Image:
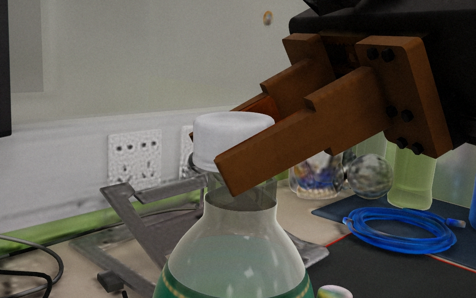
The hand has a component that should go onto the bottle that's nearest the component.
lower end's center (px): (234, 161)
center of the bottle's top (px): (242, 176)
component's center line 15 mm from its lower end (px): (233, 120)
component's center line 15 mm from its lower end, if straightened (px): (236, 120)
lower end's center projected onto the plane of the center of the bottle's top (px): (233, 172)
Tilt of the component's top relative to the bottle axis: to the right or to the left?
left
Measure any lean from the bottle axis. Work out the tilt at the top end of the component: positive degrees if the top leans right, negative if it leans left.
-4°
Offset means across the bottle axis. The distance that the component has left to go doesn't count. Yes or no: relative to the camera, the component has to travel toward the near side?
Yes
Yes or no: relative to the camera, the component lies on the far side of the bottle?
Yes
